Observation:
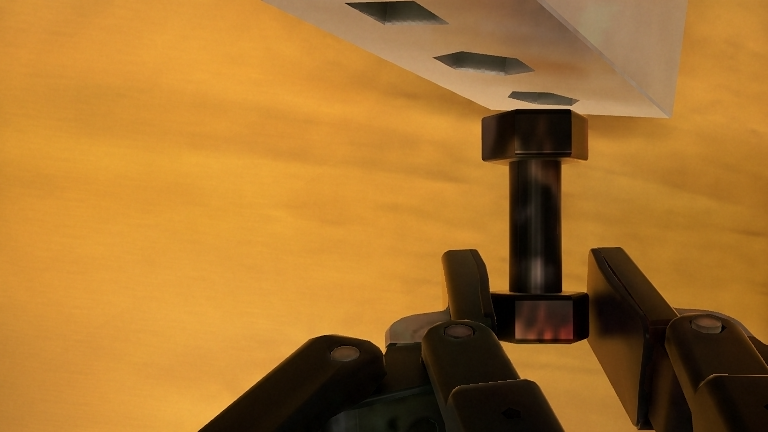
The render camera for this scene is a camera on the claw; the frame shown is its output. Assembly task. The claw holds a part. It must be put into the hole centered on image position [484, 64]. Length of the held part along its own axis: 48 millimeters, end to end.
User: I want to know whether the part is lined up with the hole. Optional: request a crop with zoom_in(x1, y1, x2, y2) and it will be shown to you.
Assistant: zoom_in(358, 10, 768, 420)
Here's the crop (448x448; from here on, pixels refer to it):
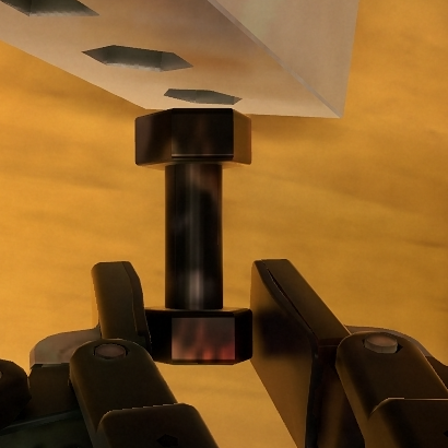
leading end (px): (193, 113)
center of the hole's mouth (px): (137, 59)
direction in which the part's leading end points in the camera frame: [0.00, -1.00, 0.03]

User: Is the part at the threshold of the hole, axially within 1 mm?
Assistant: no
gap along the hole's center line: 10.6 mm
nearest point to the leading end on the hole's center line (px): (130, 110)
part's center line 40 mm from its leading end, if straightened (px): (165, 314)

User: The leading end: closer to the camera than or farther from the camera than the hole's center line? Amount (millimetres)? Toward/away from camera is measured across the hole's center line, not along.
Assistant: closer, 5.9 mm

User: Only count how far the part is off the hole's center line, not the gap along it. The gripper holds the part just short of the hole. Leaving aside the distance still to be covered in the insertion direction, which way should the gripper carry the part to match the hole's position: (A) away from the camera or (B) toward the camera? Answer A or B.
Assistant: A
